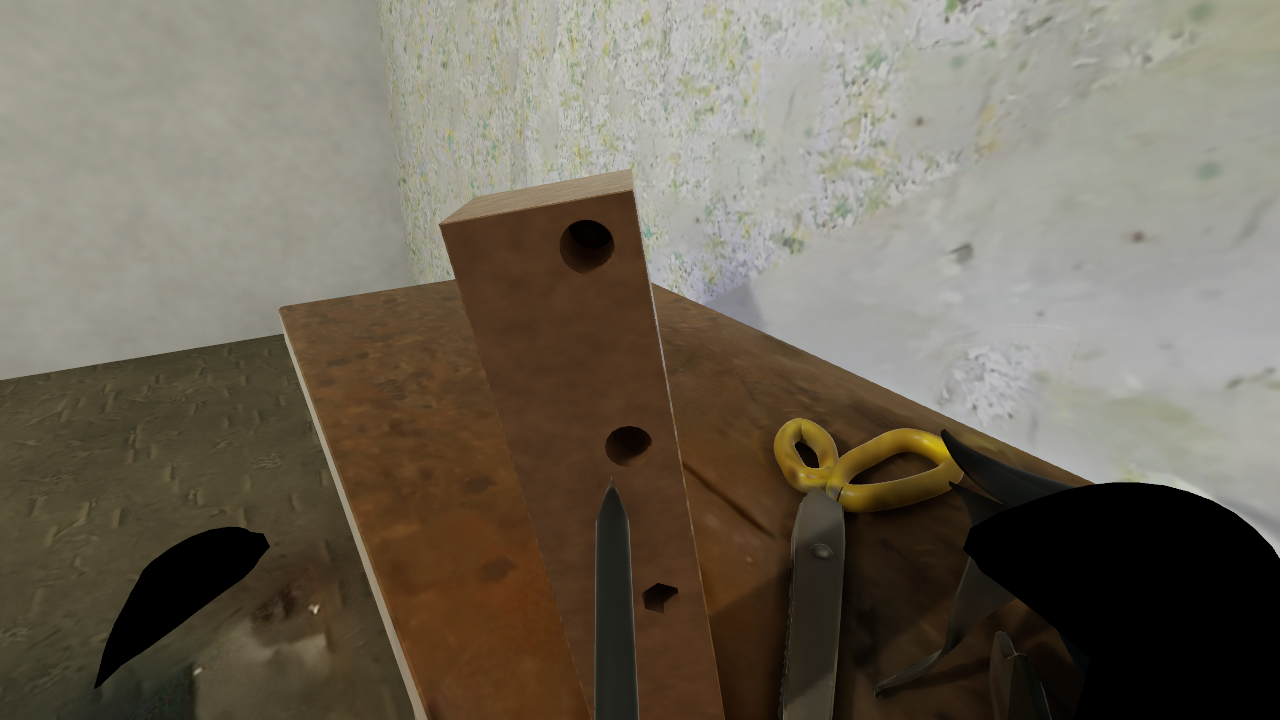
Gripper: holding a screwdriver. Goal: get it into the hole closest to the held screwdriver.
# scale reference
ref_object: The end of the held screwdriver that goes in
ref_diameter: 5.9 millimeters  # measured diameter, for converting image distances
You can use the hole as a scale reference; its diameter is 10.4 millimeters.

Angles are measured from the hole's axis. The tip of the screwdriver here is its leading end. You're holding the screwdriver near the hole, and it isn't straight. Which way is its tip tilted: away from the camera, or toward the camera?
toward
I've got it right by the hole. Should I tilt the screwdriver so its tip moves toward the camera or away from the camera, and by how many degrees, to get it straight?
Tip away from the camera, 9°
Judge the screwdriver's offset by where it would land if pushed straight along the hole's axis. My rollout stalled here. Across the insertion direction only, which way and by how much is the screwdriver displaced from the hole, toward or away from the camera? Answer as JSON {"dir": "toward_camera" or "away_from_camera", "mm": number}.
{"dir": "toward_camera", "mm": 1.4}
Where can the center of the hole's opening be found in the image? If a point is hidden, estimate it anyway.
(629, 447)
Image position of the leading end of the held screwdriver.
(611, 476)
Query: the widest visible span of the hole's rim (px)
48 px
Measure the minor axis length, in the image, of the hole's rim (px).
41 px
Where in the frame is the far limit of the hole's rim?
(628, 467)
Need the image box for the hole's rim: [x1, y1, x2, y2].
[605, 426, 653, 466]
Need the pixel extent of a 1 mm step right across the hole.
4.6
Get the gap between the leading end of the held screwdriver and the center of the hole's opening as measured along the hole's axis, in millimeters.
12.9 mm
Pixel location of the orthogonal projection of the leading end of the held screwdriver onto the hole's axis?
(629, 482)
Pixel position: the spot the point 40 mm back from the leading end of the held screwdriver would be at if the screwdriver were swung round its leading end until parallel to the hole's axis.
(605, 644)
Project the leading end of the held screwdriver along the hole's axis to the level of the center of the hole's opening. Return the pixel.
(612, 441)
